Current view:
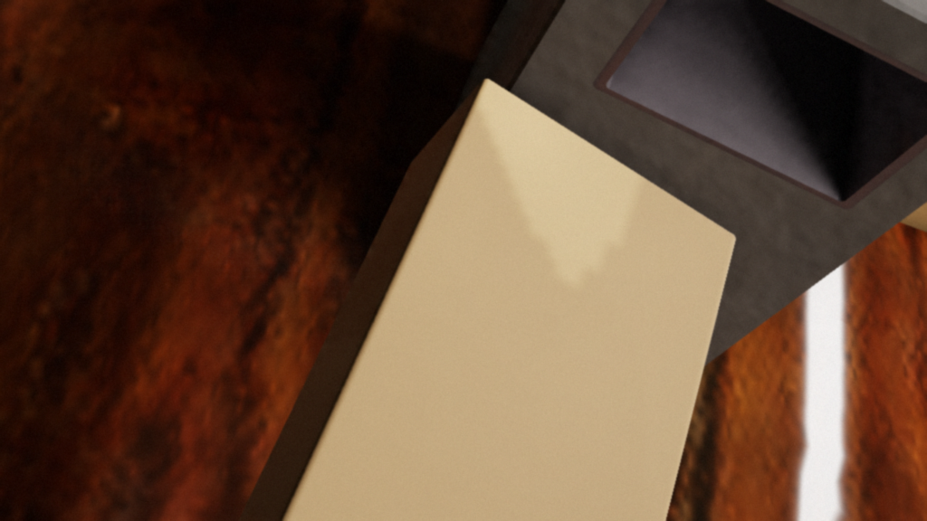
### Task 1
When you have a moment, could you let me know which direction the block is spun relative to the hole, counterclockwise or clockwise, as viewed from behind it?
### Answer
Clockwise
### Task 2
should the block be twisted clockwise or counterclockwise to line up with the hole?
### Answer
counterclockwise
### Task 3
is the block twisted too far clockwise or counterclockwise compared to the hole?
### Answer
clockwise
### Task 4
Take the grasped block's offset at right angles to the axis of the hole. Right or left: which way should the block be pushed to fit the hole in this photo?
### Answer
It should be pushed to the right.
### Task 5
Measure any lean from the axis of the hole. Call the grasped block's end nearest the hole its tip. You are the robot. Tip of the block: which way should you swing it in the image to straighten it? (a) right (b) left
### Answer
b
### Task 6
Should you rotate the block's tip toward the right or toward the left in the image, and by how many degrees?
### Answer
Toward the left, 3°
